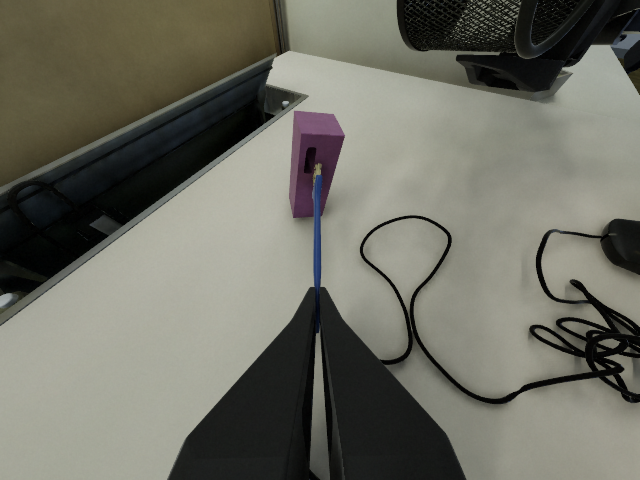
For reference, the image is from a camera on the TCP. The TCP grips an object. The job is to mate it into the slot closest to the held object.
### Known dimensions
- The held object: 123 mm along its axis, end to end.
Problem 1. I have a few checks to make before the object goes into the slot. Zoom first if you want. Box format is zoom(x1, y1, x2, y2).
zoom(260, 120, 400, 260)
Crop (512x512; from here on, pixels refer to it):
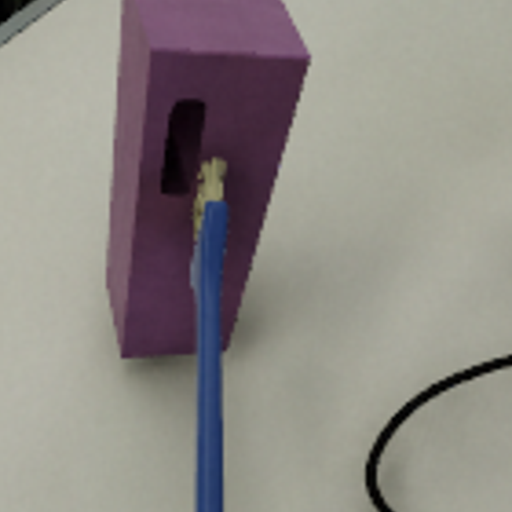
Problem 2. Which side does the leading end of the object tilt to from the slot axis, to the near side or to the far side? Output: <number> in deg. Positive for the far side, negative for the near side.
4
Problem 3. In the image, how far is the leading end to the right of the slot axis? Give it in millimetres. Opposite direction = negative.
2.8
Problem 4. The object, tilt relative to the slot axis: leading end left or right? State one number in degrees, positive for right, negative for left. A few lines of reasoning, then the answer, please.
Leading end at (208, 188)
50 mm back along its center line: (208, 360)
If it were straight, that would be at (264, 357)
The difference has a component of 54.3 px left
At about 5.22 px/mm, that's 54.3 / 5.22 = 10.4 mm
Its rear end leans asin(10.4 / 50) = 12° that way, so its leading end points right
Answer: 12
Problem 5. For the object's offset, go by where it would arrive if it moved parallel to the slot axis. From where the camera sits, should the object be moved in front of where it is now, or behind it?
in front
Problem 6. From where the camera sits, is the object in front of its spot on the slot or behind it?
behind
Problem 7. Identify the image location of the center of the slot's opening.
(182, 150)
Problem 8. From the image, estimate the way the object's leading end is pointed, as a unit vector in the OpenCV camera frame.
[-0.01, -0.85, 0.53]
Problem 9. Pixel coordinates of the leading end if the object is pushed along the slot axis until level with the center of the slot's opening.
(207, 185)
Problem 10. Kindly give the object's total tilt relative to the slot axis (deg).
13
